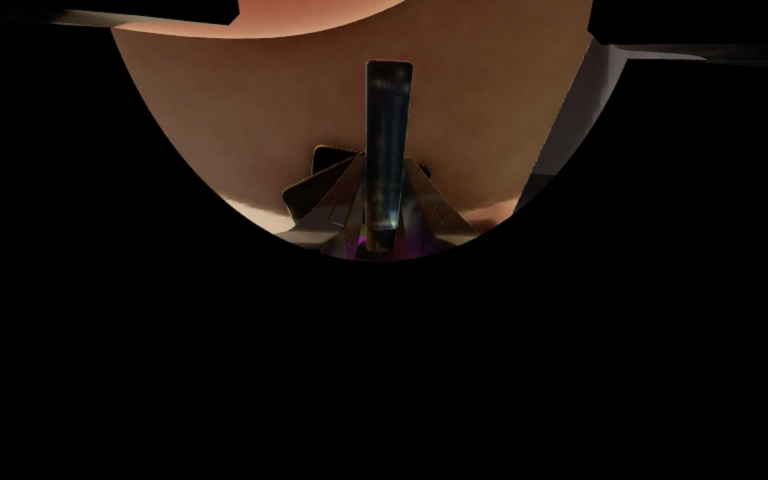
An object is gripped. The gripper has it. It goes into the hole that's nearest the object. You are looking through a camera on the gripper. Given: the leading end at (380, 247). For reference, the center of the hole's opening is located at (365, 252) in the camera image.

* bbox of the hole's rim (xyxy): [349, 245, 380, 259]
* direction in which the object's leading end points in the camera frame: [-0.05, 0.78, 0.62]
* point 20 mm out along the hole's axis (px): (364, 224)
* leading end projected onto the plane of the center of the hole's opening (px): (380, 250)
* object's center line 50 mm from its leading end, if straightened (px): (383, 166)
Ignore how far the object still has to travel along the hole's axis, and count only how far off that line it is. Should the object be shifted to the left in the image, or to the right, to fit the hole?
It should be shifted to the left.
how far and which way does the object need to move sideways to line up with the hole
9 mm left
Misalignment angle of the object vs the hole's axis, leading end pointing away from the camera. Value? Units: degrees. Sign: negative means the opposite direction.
-1
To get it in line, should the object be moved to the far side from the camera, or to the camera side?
To the camera side, 2 mm.
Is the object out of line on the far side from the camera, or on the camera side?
On the far side from the camera, 2 mm.
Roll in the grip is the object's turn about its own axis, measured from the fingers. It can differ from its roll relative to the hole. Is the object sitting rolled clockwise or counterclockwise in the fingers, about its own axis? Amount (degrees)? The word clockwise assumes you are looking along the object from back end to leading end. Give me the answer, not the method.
counterclockwise, 3°
